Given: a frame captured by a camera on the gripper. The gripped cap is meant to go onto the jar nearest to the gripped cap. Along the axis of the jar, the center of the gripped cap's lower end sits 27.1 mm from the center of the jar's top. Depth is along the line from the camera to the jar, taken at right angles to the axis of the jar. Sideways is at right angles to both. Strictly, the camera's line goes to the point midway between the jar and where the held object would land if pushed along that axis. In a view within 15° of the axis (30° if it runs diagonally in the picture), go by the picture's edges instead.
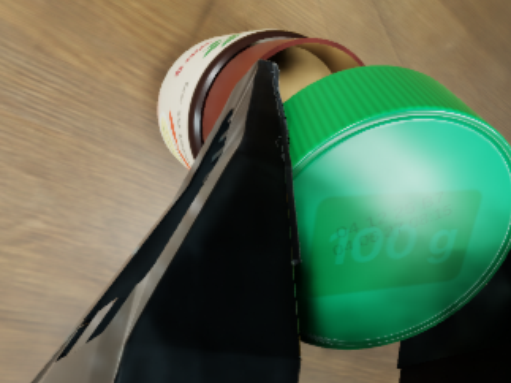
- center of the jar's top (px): x=313, y=128
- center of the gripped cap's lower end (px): x=364, y=179
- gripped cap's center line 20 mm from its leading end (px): x=391, y=229
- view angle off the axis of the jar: 32°
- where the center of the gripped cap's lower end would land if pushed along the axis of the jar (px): x=314, y=160

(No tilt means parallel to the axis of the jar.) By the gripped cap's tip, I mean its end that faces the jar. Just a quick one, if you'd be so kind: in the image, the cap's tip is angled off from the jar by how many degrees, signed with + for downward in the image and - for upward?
-24°

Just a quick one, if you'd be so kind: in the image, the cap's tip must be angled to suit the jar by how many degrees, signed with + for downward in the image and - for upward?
+24°

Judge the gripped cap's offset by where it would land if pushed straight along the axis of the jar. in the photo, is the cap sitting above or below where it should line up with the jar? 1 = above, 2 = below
2

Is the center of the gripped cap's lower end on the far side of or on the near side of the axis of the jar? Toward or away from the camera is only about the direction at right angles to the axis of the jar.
far side

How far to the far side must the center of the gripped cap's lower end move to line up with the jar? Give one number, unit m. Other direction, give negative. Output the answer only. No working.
-0.0042

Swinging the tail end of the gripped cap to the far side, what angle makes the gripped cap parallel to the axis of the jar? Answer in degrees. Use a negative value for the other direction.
9

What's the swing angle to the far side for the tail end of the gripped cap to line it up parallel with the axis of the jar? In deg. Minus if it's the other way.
9
